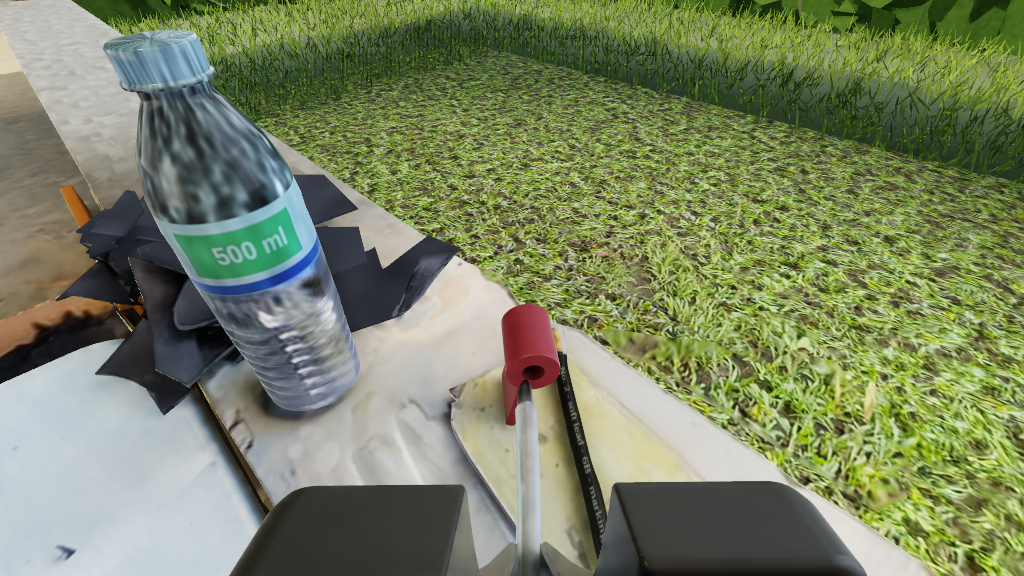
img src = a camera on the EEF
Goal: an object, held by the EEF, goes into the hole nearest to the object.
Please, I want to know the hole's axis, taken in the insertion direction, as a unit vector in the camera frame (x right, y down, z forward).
[-0.08, -0.65, 0.75]

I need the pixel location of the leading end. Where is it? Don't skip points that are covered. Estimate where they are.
(525, 381)

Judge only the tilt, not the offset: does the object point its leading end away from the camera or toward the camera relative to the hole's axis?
away

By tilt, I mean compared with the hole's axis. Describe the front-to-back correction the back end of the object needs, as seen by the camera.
Leaning away from the camera

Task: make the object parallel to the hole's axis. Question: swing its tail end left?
no

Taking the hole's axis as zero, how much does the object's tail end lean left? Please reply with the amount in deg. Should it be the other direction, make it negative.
4.0

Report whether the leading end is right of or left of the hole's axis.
left

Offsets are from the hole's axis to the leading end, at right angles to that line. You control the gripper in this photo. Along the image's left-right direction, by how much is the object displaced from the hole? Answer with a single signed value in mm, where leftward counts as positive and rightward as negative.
+5 mm

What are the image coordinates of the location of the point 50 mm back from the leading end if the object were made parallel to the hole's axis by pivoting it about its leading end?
(537, 475)

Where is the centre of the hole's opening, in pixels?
(533, 372)

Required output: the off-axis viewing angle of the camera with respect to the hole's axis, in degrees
52.1°

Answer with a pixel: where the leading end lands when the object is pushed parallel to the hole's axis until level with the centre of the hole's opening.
(524, 373)

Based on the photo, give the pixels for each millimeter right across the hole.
1.9

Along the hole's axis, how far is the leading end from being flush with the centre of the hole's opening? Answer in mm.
5 mm
